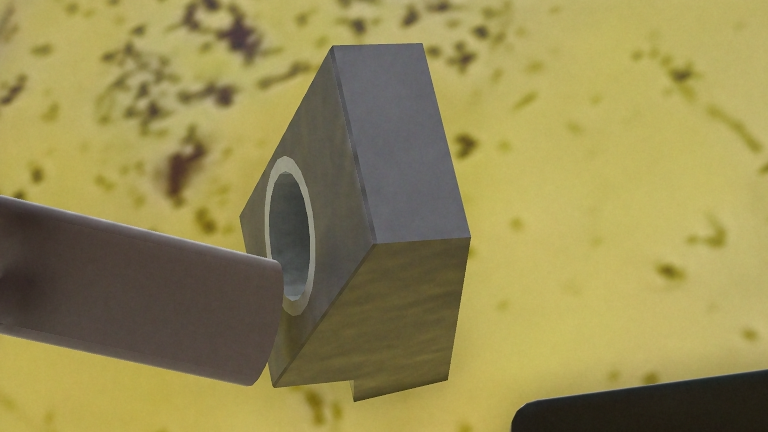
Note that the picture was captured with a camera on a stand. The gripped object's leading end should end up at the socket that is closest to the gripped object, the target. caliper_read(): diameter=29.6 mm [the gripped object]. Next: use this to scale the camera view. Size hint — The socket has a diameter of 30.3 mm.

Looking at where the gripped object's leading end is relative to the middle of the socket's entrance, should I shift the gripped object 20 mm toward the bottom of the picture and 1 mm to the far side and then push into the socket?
Not yet. That move goes the wrong way. Swing the gripped object's back end 17 degrees toward the bottom of the picture, pivoting on its leading end. Shift the gripped object 20 mm toward the top of the picture and 1 mm to the far side. Then guide it straight in.
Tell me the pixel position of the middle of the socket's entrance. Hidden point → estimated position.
(288, 236)
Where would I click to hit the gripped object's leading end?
(261, 323)
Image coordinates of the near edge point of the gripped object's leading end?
(279, 323)
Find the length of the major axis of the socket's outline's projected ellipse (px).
129
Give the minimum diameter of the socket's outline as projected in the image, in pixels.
40
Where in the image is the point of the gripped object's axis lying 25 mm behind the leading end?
(157, 299)
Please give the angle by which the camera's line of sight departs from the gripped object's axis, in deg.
75
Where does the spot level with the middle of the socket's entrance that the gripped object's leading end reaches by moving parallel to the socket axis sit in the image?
(297, 320)
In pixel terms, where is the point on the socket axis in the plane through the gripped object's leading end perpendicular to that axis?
(253, 238)
